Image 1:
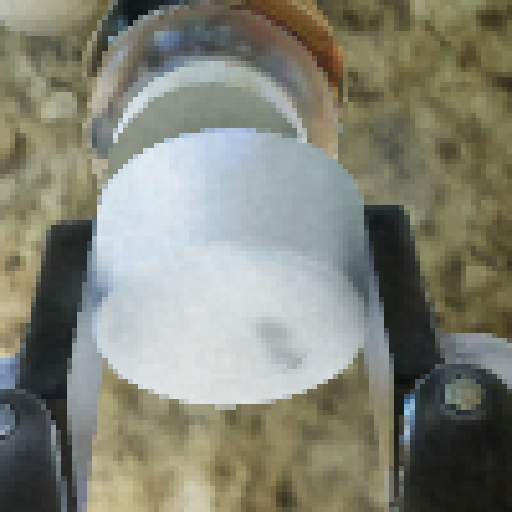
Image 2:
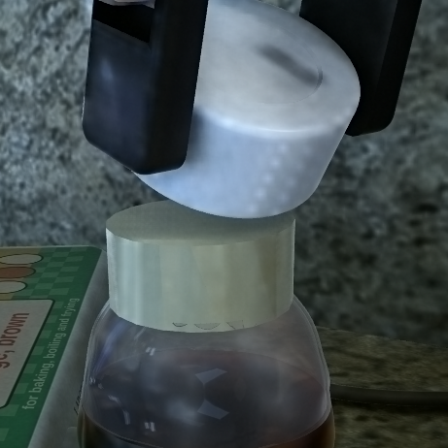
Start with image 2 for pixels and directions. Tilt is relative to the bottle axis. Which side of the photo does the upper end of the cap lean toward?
The right.
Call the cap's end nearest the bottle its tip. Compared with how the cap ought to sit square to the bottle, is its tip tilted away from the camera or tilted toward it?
Away from the camera
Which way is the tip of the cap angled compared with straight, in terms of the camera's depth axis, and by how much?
Away from the camera, 29°
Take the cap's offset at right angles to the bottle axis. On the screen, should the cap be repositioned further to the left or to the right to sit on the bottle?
It should be repositioned further to the left.
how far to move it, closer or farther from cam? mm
closer, 2.4 mm
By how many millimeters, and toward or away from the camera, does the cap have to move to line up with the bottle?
2.4 mm toward the camera.
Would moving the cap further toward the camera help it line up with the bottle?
Yes
